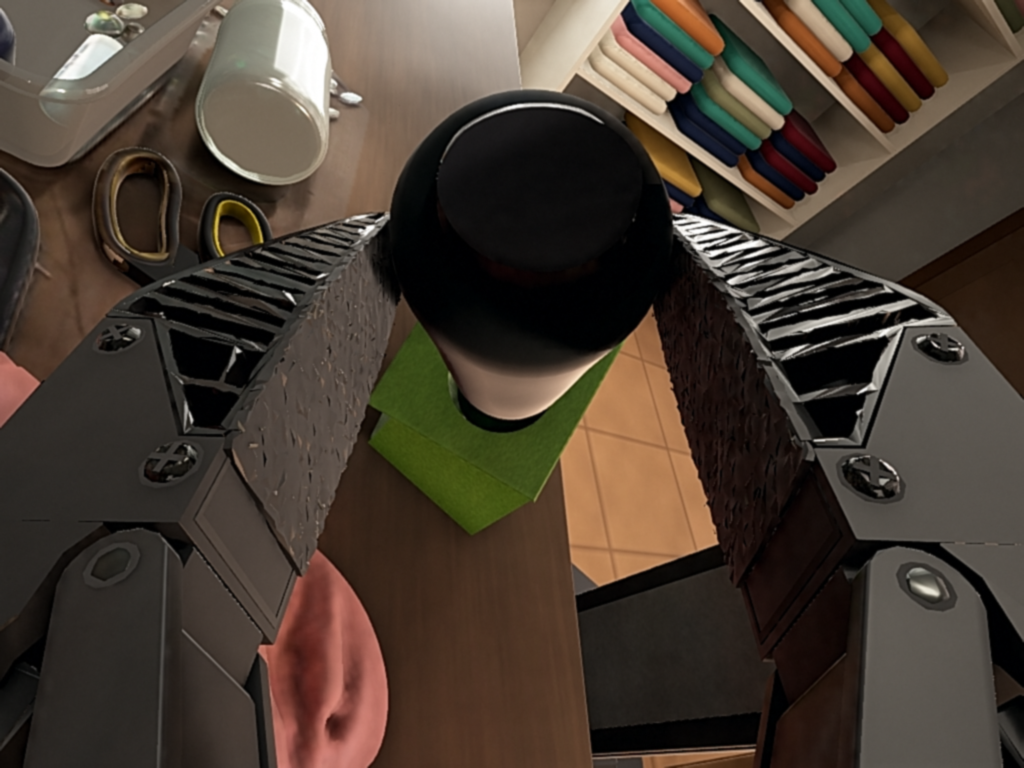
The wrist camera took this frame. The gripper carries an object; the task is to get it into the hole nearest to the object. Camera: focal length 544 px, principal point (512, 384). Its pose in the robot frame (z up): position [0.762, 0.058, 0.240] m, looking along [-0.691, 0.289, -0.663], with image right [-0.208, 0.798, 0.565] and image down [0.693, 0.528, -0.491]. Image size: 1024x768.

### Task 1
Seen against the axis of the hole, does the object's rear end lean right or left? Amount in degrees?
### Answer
3° right

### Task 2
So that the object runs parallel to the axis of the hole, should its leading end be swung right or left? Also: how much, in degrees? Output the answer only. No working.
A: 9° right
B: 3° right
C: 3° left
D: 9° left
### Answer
B

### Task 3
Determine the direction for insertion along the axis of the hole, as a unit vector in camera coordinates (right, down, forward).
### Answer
[0.02, 0.18, 0.98]

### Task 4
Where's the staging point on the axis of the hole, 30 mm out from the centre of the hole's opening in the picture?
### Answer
(499, 361)

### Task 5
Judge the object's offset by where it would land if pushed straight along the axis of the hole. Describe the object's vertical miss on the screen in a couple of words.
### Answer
Too far up

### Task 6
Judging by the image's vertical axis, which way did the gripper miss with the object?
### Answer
Up

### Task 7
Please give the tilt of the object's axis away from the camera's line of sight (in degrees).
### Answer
12

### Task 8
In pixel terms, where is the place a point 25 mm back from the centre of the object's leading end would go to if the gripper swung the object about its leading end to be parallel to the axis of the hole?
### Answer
(507, 357)

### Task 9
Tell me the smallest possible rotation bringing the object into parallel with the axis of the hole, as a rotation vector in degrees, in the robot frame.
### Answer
[3, 2, -1]

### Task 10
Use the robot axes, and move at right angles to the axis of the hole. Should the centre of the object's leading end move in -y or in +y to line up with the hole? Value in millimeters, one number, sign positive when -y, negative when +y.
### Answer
1.9

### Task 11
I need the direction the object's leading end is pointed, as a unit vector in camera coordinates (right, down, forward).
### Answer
[-0.04, 0.19, 0.98]

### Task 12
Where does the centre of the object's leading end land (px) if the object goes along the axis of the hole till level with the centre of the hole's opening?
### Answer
(510, 375)

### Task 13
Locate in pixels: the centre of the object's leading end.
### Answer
(509, 372)

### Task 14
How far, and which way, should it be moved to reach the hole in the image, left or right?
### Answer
3.0 mm left

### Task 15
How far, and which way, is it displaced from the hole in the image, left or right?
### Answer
3.0 mm right

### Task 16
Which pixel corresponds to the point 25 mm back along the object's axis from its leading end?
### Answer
(512, 356)

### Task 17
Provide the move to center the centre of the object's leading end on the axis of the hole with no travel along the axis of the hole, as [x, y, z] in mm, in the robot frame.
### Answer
[1.3, -1.9, -2.1]

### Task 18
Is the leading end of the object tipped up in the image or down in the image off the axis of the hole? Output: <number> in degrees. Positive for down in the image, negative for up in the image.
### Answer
1

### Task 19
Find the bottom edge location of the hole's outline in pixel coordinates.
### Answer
(502, 432)
